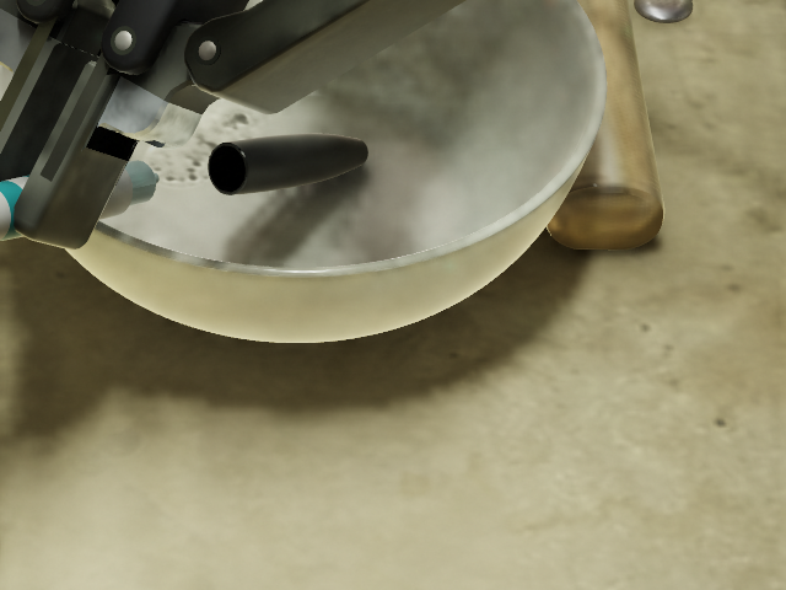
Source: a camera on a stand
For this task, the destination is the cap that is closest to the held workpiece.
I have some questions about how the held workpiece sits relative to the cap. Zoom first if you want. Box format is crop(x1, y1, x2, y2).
crop(90, 30, 340, 280)
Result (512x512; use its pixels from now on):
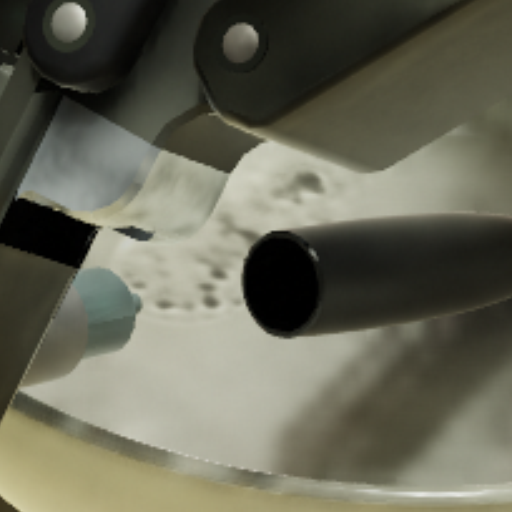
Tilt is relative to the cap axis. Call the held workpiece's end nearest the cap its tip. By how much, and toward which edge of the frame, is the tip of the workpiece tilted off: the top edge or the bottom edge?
3.0° toward the top edge
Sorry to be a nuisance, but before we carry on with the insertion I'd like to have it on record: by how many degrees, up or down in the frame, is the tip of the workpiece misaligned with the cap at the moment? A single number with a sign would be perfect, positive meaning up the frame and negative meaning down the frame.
+3.0°
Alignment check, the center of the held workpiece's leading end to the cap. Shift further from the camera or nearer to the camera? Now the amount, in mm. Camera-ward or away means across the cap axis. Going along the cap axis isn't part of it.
further, 5.3 mm
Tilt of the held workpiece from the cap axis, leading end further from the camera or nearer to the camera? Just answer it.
further
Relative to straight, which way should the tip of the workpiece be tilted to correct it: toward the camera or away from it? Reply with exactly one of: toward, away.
toward
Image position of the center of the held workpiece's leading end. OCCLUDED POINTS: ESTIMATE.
[137, 302]
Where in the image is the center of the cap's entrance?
[281, 284]
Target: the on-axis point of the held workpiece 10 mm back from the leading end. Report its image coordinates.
[80, 315]
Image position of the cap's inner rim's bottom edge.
[287, 332]
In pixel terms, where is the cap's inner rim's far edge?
[244, 289]
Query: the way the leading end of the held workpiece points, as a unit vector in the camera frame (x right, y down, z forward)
[0.53, -0.17, 0.83]
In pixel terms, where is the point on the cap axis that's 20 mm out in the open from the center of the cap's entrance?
[164, 300]
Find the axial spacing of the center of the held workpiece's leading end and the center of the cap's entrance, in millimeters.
30.4 mm
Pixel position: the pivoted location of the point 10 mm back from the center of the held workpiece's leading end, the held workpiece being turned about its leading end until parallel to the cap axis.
[75, 311]
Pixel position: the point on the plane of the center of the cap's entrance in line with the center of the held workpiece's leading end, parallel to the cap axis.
[317, 279]
